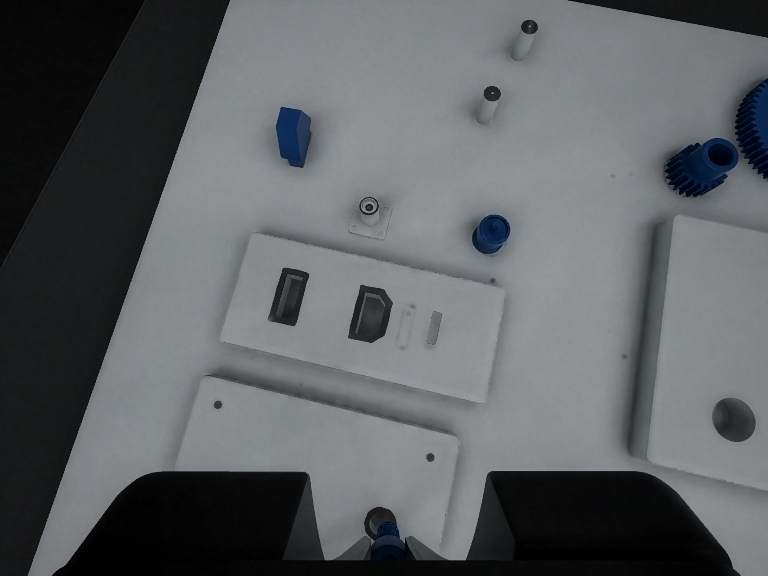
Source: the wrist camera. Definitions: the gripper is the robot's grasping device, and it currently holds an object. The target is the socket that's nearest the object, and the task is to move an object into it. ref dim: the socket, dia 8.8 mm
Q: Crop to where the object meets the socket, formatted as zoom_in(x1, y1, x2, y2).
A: zoom_in(320, 476, 420, 576)
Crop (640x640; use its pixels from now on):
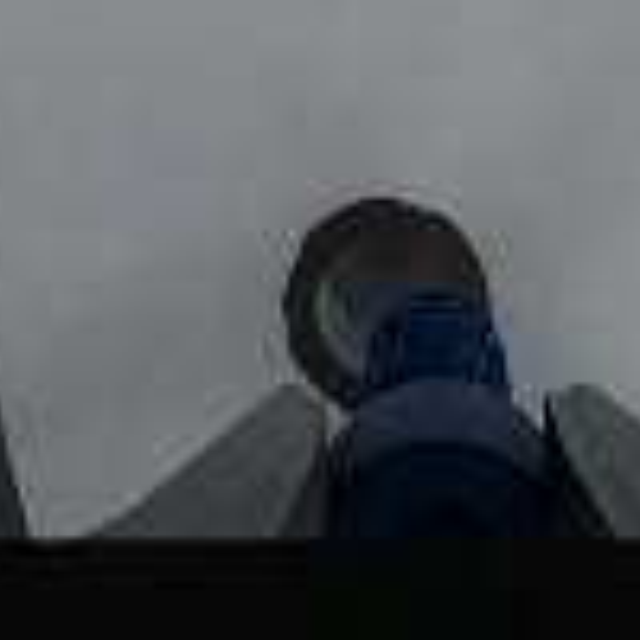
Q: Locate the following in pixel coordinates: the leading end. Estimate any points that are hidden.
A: [435, 364]
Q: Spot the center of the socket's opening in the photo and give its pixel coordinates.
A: [387, 309]
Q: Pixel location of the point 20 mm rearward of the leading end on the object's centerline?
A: [440, 508]
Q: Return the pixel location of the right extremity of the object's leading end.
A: [506, 366]
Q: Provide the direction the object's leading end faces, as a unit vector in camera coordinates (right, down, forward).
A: [0.00, 0.19, 0.98]
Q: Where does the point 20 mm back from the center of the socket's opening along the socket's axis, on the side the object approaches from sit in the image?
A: [380, 434]
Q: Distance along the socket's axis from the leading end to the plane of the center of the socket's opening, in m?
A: 0.0098 m
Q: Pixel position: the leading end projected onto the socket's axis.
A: [384, 367]
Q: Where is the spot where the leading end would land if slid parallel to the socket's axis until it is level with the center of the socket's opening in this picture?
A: [435, 306]
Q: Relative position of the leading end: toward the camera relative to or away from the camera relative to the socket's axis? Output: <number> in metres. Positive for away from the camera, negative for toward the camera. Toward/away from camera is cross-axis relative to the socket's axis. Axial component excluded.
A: -0.0003
